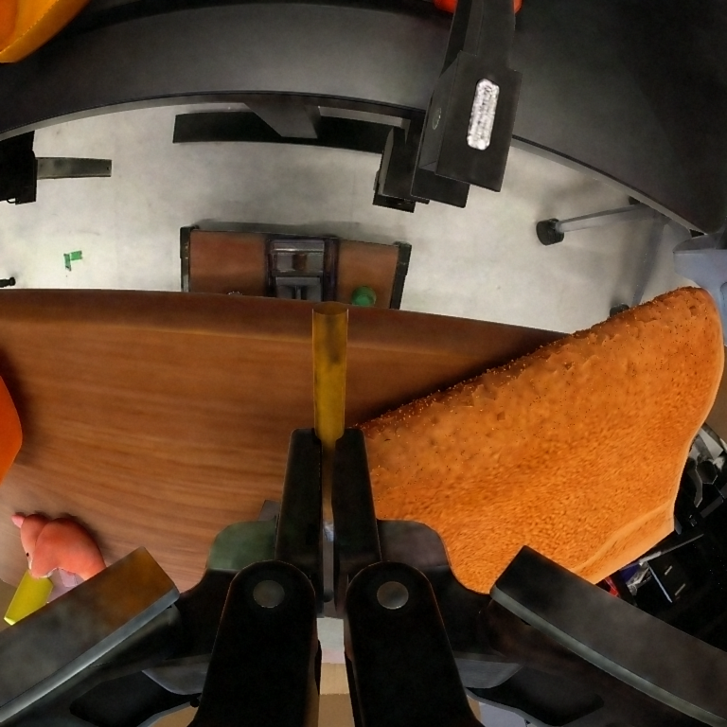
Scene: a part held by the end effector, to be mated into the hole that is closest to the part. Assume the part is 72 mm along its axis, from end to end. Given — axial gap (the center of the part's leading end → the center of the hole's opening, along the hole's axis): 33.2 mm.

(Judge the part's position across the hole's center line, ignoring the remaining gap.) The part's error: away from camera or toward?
Away from the camera.
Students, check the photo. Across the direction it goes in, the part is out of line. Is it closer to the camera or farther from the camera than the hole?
Farther
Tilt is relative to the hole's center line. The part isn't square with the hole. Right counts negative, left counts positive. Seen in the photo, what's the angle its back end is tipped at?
4°
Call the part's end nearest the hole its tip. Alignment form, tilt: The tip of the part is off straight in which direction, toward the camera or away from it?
The tip is off straight by 4° away from the camera.
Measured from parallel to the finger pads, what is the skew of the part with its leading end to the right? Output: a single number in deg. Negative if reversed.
0
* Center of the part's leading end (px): [330, 536]
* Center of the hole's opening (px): [324, 594]
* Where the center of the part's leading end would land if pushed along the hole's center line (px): [324, 586]
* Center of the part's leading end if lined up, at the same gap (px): [329, 545]
